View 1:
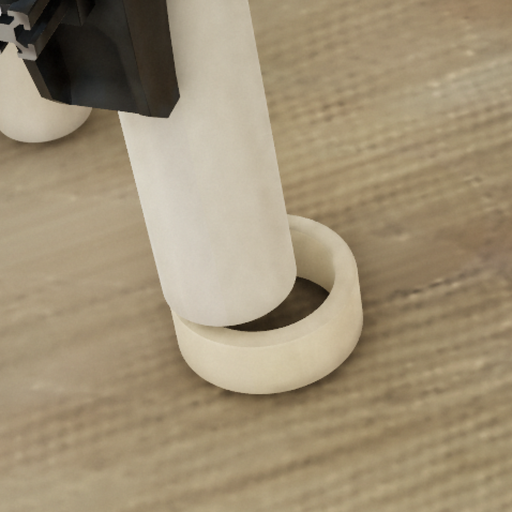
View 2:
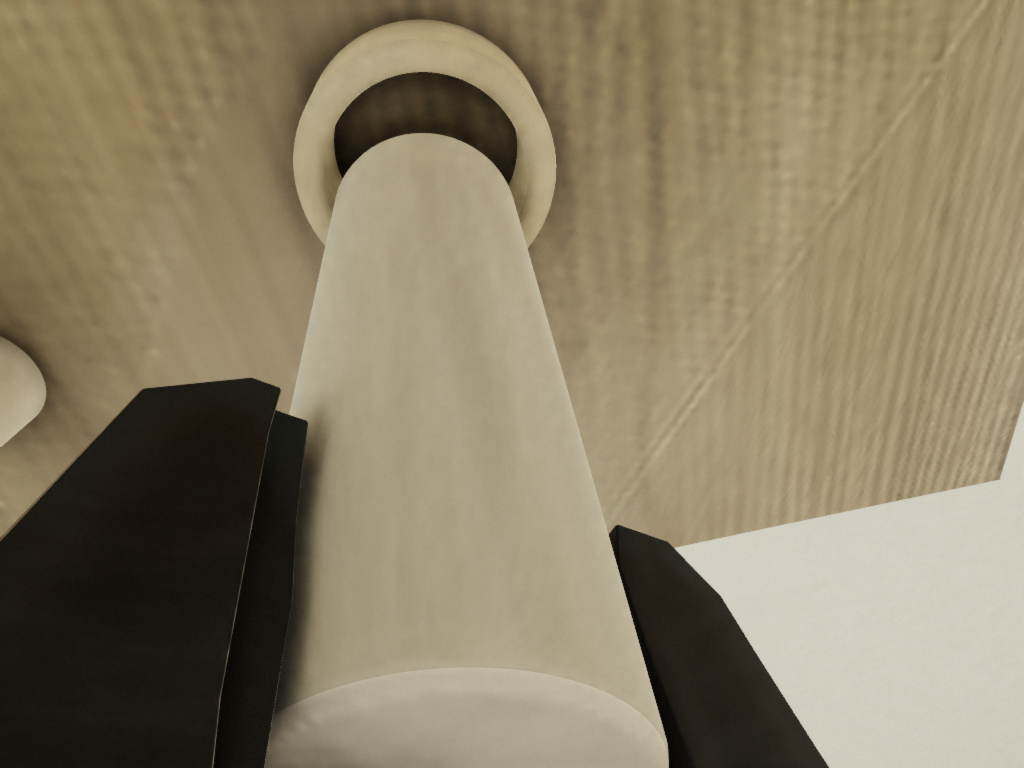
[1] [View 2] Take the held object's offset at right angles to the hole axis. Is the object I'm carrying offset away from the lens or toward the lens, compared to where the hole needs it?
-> It's offset away from the lens.
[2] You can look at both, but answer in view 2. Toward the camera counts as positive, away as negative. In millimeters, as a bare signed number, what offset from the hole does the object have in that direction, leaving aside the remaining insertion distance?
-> -6.9
